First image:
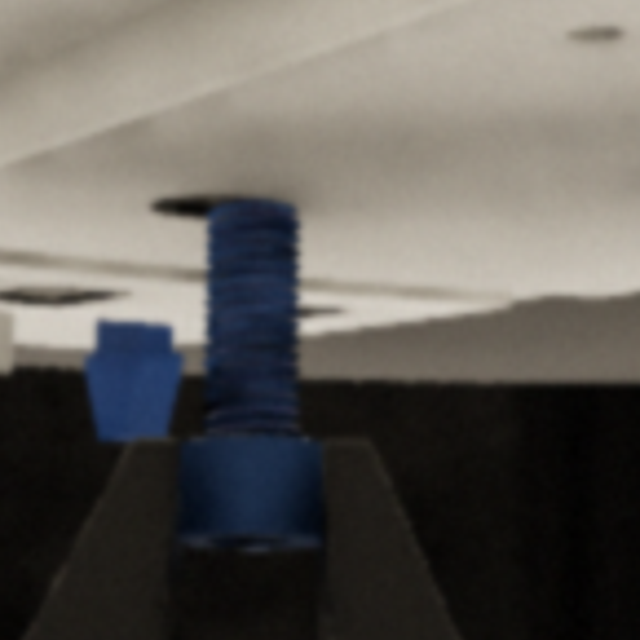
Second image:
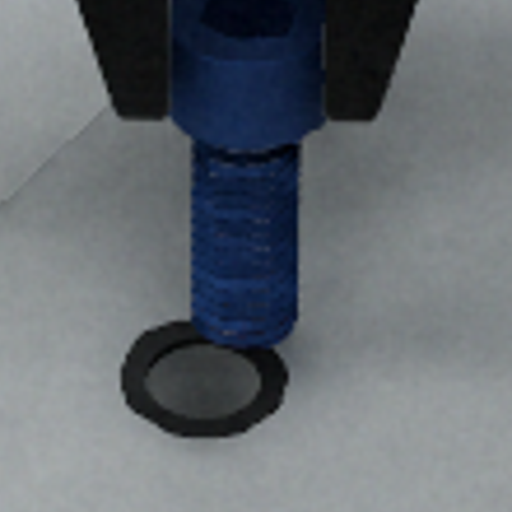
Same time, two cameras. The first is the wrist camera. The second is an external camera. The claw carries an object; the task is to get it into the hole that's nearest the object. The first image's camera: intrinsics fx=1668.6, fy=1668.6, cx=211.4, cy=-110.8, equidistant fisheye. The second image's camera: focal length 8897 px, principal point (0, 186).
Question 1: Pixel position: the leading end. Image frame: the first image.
(253, 213)

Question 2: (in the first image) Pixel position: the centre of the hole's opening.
(221, 208)

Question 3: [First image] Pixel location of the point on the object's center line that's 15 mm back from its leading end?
(253, 383)

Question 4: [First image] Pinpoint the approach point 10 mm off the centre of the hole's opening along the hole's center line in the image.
(220, 319)

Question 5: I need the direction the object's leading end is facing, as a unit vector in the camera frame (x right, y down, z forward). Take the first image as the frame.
[0.01, -0.88, 0.47]

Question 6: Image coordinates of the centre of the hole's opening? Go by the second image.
(203, 377)

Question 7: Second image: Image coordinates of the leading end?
(245, 321)

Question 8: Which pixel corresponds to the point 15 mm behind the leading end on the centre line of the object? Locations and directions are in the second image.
(247, 161)

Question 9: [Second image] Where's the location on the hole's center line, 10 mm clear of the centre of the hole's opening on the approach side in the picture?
(203, 283)

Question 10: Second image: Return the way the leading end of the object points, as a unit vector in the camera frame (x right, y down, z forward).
[0.00, 0.81, 0.58]

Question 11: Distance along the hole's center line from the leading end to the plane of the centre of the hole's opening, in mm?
1 mm

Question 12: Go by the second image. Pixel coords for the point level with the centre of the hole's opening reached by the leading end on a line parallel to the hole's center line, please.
(245, 333)

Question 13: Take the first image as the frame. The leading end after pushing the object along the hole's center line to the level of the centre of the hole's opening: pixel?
(253, 199)

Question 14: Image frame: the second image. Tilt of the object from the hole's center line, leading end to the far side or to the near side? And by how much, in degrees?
8 deg to the near side

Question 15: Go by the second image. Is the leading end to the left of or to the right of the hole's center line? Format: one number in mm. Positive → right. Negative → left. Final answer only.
3

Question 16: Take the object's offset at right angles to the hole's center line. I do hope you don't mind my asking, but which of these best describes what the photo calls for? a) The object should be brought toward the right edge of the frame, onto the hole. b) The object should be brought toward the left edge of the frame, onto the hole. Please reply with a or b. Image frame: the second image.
b

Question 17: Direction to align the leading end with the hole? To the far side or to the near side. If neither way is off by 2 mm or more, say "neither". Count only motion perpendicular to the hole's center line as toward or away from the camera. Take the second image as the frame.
near side

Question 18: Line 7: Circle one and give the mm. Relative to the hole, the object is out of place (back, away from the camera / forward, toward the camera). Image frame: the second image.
Back, away from the camera, 5 mm

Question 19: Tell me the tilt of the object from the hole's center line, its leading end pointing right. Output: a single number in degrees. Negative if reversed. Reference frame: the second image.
-1

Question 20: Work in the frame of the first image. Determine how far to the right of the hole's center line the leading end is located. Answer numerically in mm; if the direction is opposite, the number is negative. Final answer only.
3

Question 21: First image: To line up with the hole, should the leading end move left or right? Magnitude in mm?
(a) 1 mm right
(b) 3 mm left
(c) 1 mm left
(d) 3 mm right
b
